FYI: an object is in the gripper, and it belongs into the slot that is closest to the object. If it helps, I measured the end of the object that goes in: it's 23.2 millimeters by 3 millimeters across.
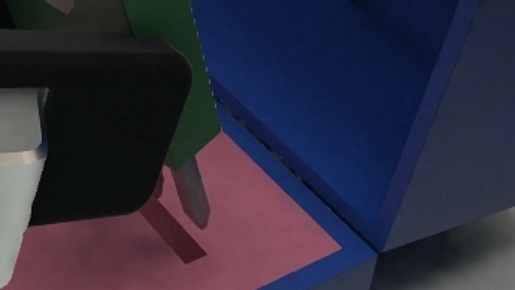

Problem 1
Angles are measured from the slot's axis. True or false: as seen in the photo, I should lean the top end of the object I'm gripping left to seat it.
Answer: False
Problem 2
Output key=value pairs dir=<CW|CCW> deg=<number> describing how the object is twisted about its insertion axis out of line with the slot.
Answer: dir=CCW deg=11
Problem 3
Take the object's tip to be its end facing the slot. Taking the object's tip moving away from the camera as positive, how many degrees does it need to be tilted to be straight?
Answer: -8°
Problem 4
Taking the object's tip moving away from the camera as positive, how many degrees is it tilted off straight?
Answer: 8°
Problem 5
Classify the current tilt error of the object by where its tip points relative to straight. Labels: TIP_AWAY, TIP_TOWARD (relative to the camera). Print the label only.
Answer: TIP_AWAY
